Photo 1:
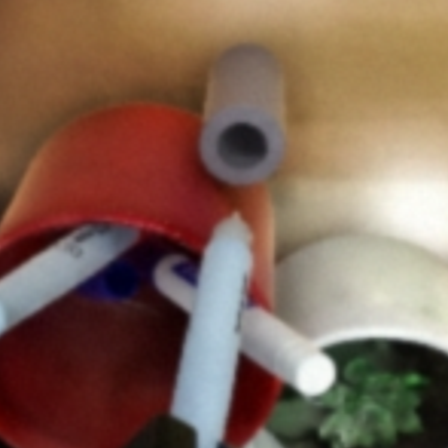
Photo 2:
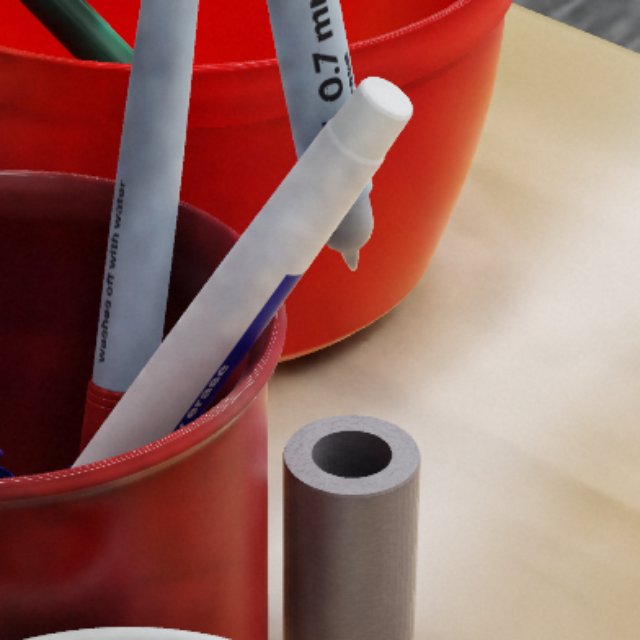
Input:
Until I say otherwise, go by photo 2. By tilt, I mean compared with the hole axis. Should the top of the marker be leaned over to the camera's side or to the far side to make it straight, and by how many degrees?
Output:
To the far side, 4 degrees.
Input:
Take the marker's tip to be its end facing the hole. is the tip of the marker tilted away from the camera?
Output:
yes
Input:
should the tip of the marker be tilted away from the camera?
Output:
no
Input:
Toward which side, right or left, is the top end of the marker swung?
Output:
left
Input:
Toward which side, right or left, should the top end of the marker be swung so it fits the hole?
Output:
right
